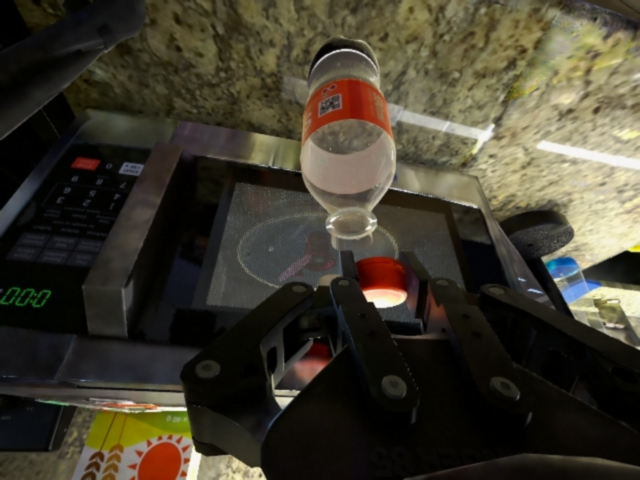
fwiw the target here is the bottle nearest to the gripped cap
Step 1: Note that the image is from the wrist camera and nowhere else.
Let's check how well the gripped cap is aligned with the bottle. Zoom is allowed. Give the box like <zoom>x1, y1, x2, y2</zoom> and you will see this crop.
<zoom>280, 130, 470, 320</zoom>
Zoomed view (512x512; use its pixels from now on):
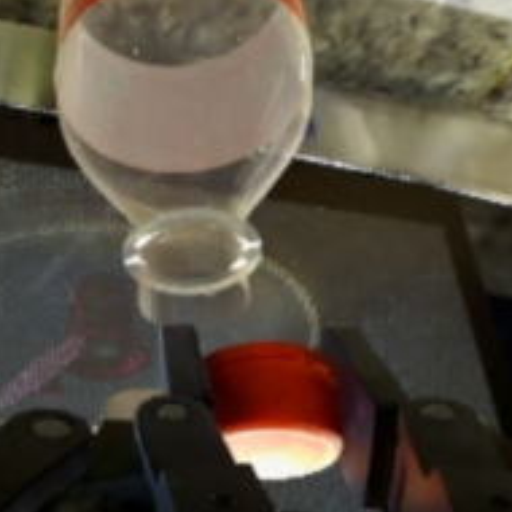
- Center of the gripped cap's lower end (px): [260, 377]
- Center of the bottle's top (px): [191, 257]
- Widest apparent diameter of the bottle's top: 139 px
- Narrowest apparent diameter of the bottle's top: 81 px
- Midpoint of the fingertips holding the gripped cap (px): [252, 364]
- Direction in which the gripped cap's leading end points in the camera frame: [0.03, -0.84, 0.54]
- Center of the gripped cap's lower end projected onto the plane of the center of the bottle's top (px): [246, 237]
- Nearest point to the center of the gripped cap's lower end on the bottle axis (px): [198, 393]
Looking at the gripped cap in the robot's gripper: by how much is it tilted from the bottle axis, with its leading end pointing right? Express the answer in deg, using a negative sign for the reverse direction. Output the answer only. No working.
1.1
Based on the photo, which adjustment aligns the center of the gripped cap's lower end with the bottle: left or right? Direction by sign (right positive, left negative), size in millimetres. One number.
-13.0
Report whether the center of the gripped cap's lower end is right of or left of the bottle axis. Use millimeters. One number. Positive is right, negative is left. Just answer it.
13.0
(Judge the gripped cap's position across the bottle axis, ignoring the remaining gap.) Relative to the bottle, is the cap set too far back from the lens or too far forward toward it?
Too far forward toward the lens, 5.8 mm.
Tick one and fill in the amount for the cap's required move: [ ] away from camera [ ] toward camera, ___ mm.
Away from camera, 5.8 mm
